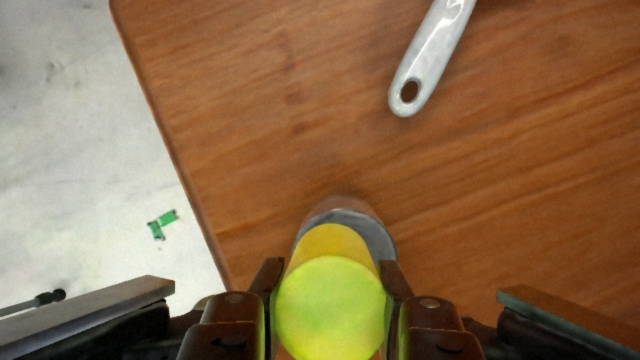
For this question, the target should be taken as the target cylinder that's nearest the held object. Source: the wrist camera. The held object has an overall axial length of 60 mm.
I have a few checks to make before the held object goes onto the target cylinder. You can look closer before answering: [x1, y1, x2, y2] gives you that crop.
[220, 120, 440, 340]
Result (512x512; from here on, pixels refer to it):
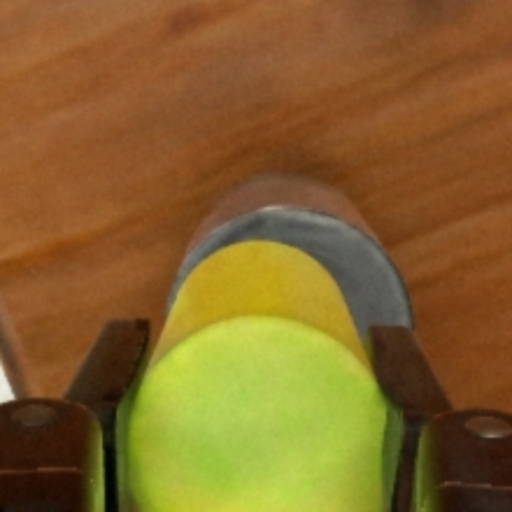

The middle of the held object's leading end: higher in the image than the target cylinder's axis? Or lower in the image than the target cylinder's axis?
Higher

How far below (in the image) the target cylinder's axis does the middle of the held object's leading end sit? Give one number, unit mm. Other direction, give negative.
-2

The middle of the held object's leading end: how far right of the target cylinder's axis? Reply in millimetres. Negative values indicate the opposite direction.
-5

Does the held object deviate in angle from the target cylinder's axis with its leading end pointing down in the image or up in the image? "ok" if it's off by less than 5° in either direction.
ok
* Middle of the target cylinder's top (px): (289, 332)
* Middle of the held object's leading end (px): (259, 327)
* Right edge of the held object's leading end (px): (348, 328)
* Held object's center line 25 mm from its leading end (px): (259, 367)
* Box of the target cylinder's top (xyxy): [164, 208, 414, 453]
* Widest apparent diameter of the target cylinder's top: 252 px
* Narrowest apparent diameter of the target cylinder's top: 245 px
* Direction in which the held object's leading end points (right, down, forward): [0.03, -0.04, 1.00]

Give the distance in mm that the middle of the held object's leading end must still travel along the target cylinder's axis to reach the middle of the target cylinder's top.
Can't tell exactly when looking along the axis: roughly 0 to 13 mm. A look from the side would settle it.
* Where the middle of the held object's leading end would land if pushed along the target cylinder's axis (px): (259, 320)
